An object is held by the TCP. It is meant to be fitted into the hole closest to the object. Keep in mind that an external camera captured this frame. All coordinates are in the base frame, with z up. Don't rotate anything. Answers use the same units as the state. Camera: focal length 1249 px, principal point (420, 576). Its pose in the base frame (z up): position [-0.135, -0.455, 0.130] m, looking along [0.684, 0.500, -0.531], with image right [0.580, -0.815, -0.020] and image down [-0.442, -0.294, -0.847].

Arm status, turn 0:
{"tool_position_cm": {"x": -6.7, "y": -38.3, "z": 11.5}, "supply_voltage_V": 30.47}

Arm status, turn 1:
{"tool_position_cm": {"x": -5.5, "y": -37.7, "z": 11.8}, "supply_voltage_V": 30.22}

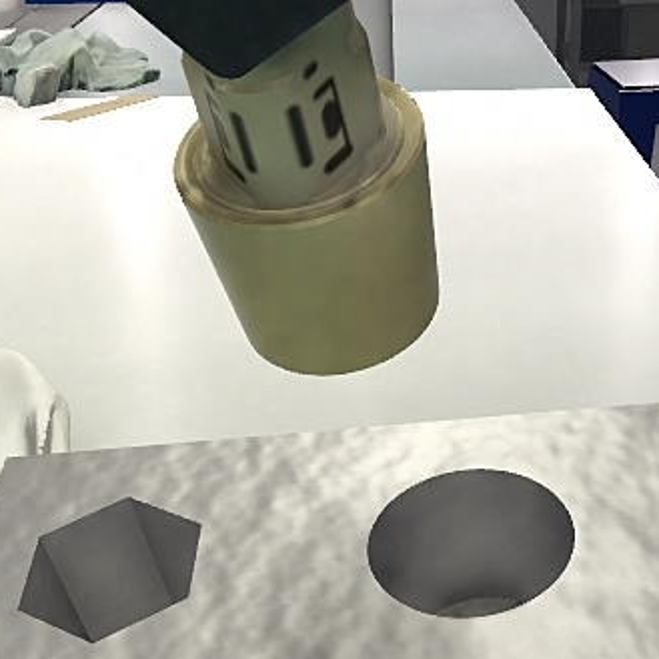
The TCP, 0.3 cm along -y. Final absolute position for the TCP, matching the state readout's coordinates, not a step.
{"x": -5.5, "y": -38.0, "z": 11.8}
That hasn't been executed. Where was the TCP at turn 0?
{"x": -6.7, "y": -38.3, "z": 11.5}
